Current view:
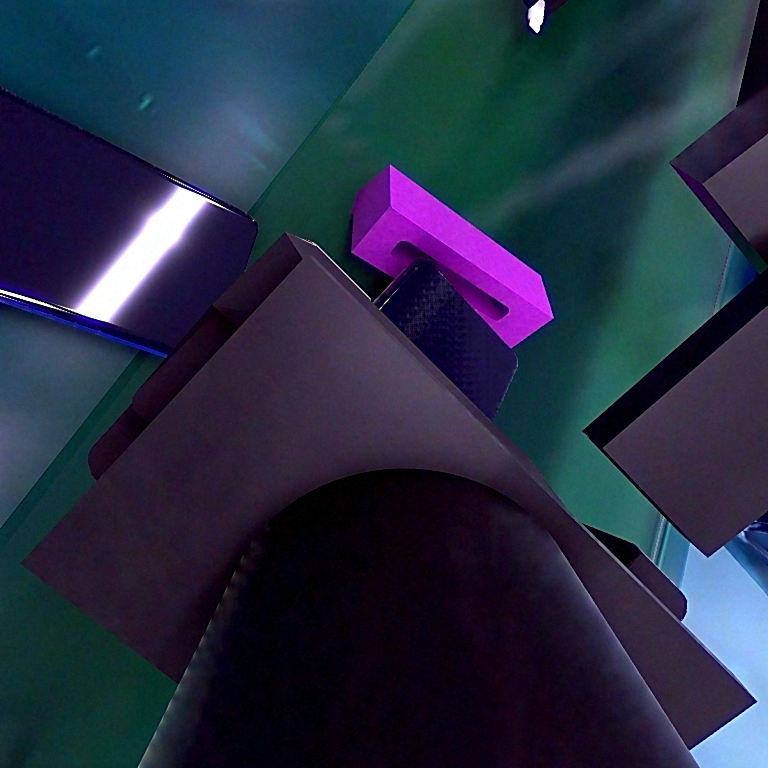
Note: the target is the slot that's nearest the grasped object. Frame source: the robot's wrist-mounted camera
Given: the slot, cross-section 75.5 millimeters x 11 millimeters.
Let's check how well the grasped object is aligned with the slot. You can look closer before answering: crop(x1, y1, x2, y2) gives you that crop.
crop(330, 130, 600, 400)
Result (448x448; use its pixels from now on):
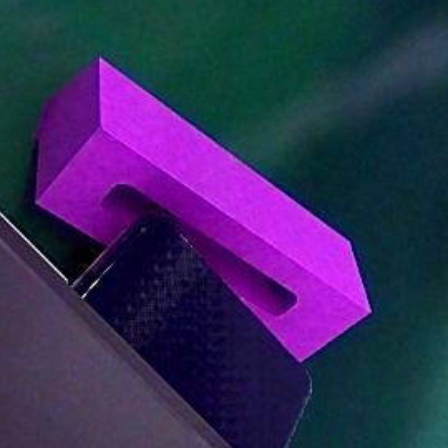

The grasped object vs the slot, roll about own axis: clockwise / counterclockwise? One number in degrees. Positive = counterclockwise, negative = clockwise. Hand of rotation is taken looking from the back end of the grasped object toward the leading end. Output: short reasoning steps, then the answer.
Across its leading end, its midline runs from (151, 215) to (304, 380)
Matched to the slot, that would run from (151, 215) to (303, 380)
So it's rolled about 0°
=> 0

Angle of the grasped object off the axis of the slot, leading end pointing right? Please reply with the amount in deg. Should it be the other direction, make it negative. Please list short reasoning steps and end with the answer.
Leading end at (229, 299)
30 mm back along its center line: (193, 354)
If it were straight, that would be at (241, 375)
The difference has a component of 44.2 px left
At about 3.73 px/mm, that's 44.2 / 3.73 = 11.8 mm
Its back end leans asin(11.8 / 30) = 23° that way, so its leading end points right
=> +23

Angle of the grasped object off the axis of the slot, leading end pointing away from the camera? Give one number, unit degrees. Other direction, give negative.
+16

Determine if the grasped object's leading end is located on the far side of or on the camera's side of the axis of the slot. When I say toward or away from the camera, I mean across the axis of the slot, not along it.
Far side

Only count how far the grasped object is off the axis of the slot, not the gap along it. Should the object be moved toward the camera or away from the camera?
toward the camera

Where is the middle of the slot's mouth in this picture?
(205, 254)

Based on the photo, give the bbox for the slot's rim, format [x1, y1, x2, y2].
[101, 188, 296, 312]

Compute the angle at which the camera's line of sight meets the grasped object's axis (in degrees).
35

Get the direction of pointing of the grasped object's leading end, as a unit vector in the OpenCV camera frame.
[0.44, -0.59, 0.67]

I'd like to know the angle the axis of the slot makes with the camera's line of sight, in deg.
40

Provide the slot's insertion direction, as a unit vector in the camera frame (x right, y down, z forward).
[0.00, -0.78, 0.63]

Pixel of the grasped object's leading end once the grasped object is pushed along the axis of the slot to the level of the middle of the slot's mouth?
(223, 259)

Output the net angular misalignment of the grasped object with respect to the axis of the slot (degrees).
28
